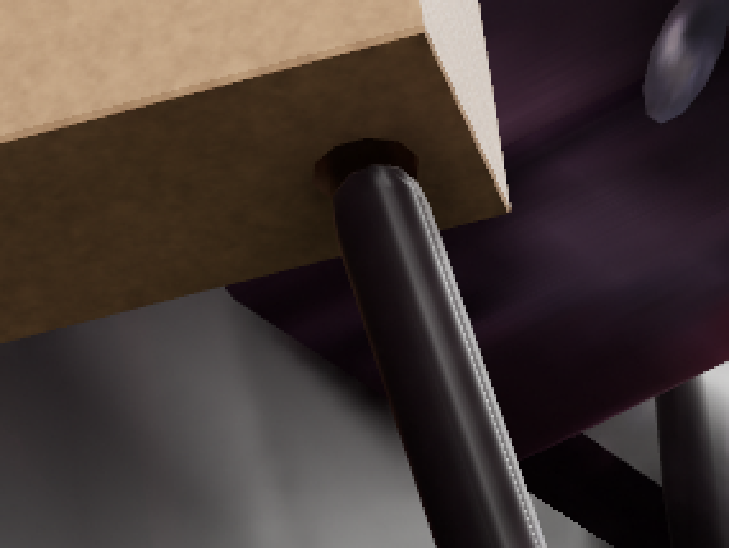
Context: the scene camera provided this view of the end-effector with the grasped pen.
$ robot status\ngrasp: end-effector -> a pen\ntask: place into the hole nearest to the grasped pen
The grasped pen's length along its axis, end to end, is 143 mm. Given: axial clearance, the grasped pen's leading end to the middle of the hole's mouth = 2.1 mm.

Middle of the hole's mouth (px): (365, 171)
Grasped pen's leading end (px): (372, 192)
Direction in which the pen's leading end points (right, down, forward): [-0.23, -0.67, 0.71]
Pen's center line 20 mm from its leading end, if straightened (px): (398, 374)
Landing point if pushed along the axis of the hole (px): (370, 173)
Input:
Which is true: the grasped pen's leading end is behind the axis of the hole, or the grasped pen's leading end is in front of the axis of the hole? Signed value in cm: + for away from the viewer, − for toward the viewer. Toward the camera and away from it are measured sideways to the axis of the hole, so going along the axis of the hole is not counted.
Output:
0.0
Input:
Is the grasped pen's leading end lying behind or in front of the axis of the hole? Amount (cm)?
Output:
0.0 cm
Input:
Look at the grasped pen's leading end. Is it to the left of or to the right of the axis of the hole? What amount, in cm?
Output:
0.0 cm
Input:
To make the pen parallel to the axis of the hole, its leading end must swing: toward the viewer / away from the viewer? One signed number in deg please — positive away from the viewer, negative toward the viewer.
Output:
-10
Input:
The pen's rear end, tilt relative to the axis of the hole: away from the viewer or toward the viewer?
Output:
Toward
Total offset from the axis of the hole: 0.1 cm
